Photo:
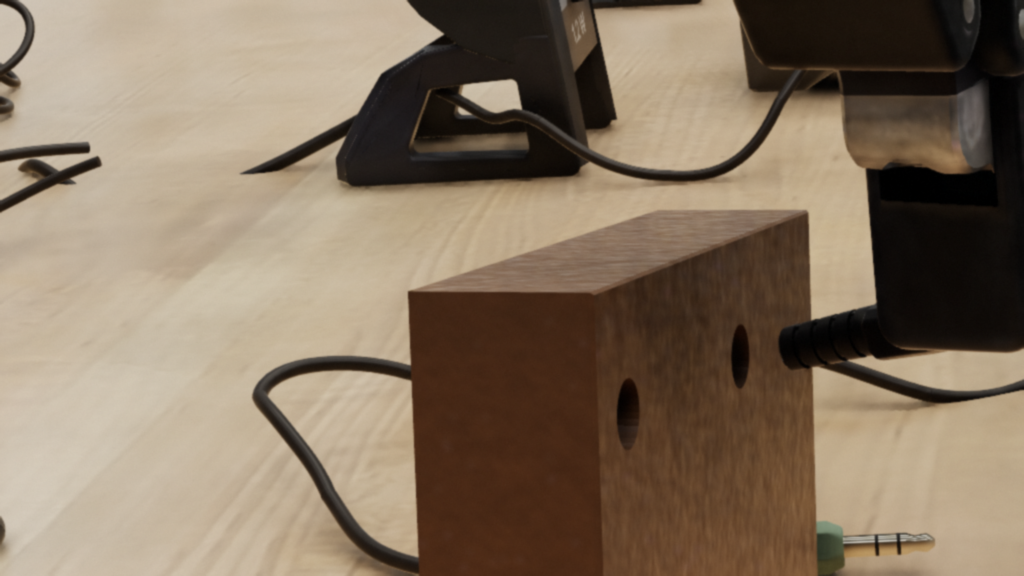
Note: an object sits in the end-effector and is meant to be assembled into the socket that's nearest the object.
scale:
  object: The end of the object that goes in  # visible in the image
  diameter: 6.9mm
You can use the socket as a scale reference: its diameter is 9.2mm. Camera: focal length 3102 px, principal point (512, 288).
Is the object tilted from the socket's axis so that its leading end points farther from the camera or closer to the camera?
farther
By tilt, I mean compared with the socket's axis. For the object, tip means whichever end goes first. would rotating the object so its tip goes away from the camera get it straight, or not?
no
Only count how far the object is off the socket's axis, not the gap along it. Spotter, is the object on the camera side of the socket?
Yes
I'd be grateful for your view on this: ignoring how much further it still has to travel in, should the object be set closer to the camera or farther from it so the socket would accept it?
farther
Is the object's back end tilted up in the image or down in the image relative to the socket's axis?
up
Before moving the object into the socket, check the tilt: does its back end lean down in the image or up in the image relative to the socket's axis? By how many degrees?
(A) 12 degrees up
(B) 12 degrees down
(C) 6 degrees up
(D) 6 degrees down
A
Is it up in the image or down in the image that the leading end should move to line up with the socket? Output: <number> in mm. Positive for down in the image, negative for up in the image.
1.1
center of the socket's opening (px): (740, 356)
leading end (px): (788, 349)
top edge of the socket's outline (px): (740, 323)
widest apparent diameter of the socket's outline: 65 px
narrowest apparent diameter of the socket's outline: 18 px
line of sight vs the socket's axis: 74 degrees
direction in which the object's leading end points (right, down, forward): [-0.81, 0.21, 0.55]
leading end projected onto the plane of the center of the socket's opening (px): (735, 348)
